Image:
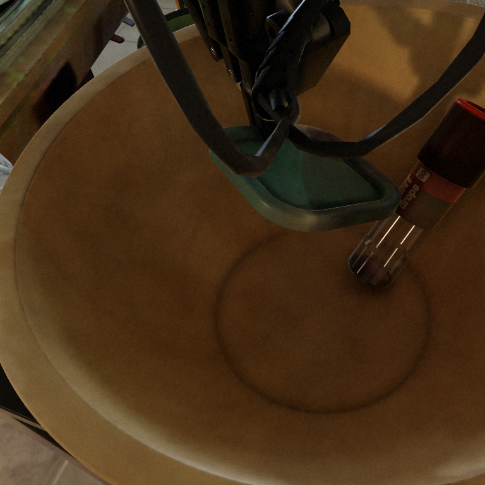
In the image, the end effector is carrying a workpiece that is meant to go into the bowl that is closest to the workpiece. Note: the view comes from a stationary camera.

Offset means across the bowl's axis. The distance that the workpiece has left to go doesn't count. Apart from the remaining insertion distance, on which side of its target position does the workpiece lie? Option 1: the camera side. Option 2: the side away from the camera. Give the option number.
2
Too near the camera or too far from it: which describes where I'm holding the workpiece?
Too far from it.
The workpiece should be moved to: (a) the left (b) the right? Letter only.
b
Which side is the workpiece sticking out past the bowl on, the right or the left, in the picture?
left
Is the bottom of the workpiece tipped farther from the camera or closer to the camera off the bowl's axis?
Closer
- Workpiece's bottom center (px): (302, 175)
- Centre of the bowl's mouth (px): (318, 235)
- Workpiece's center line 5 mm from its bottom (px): (305, 168)
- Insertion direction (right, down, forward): [0.15, 0.62, 0.77]
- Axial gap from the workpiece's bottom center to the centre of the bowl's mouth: 21.5 mm
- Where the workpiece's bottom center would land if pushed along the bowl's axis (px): (304, 201)
